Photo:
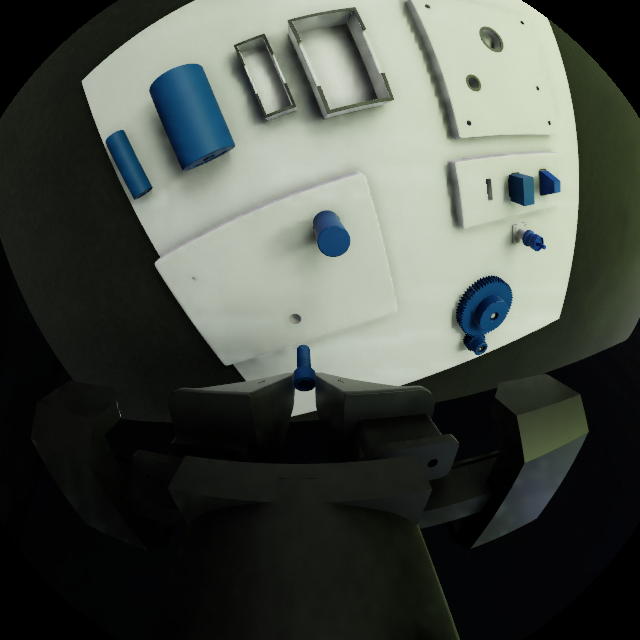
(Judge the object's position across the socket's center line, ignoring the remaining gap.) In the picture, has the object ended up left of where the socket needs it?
No
